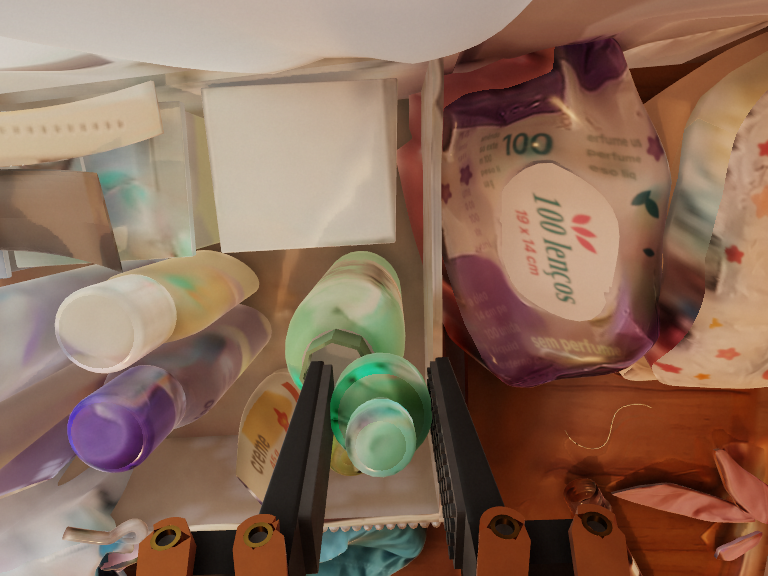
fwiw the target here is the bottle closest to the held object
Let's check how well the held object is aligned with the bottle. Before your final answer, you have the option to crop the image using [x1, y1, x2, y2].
[210, 250, 500, 540]
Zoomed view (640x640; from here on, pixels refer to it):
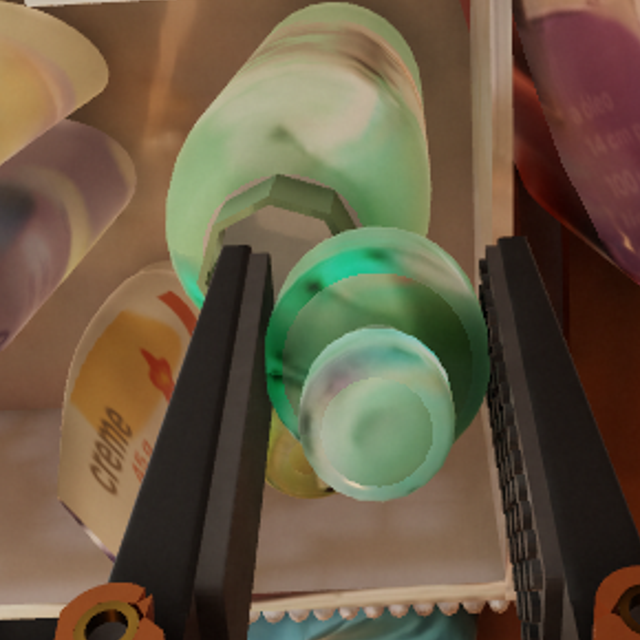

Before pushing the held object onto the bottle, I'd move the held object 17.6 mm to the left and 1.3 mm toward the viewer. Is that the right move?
No. Swing the held object's back end 7 degrees away from the viewer, pivoting on its leading end. Then make that move, and slide it straight on.
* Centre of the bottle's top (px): (279, 275)
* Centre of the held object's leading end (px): (377, 329)
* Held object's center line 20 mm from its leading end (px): (377, 371)
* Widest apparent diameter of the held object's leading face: 210 px
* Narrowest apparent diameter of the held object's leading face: 204 px
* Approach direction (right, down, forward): [0.02, -0.19, 0.98]
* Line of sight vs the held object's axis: 17 degrees
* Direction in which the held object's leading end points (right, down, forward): [0.00, -0.08, 1.00]
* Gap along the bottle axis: 11.8 mm
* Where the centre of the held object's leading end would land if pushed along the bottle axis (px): (379, 300)
